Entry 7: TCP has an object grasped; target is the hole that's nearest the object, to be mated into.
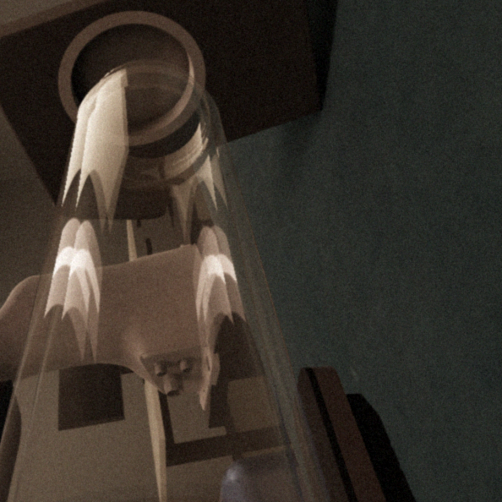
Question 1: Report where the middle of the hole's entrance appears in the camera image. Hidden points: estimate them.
(133, 83)
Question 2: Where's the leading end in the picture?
(148, 113)
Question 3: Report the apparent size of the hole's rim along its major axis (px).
124
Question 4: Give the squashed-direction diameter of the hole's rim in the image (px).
111
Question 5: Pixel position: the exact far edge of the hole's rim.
(147, 133)
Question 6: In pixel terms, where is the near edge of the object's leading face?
(134, 59)
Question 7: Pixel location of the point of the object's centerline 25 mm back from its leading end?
(148, 138)
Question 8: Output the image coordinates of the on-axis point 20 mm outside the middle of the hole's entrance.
(138, 102)
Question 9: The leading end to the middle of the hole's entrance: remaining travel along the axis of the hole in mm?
5 mm
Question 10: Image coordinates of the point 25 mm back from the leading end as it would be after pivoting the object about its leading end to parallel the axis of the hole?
(155, 139)
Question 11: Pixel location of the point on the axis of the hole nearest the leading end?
(134, 88)
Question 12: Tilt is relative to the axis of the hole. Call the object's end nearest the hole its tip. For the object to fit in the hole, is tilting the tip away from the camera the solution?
No
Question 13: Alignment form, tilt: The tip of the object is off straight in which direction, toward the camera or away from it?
The tip is off straight by 2.5° away from the camera.
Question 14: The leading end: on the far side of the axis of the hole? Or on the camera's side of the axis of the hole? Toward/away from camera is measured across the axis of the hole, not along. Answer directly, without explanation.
Far side
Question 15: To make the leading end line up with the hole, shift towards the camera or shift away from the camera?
Towards
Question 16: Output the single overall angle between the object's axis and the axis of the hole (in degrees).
7.0
